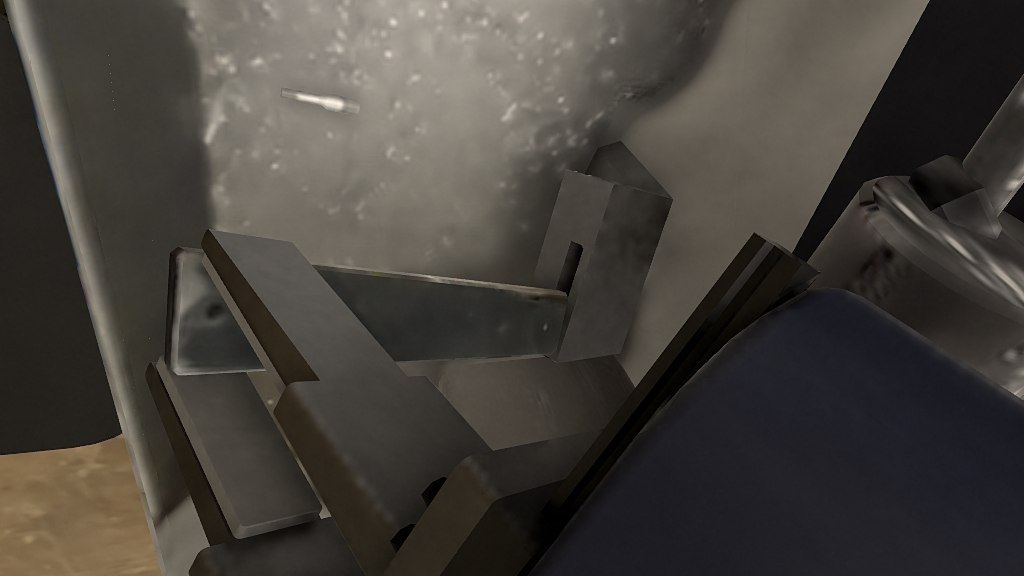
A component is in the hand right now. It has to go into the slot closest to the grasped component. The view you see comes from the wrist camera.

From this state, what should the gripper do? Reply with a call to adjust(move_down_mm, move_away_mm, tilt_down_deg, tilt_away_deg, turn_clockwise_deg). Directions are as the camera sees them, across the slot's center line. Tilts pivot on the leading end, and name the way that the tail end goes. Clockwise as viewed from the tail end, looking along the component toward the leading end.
adjust(-16.7, -2.7, 3, -4, 8)
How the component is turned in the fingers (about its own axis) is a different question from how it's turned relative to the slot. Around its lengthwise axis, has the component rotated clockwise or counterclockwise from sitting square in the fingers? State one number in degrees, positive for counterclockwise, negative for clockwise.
24
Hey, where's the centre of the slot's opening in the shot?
[567, 275]
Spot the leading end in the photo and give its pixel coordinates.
[559, 322]
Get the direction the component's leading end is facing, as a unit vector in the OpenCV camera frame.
[0.68, 0.05, 0.73]
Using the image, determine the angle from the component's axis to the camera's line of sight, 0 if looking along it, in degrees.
39 degrees
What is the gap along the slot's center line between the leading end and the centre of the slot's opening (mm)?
2.0 mm
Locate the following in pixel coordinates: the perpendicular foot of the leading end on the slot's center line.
[564, 275]
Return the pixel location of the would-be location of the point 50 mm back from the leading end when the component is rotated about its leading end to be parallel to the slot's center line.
[463, 328]
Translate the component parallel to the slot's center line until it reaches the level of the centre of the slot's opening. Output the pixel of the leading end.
[562, 322]
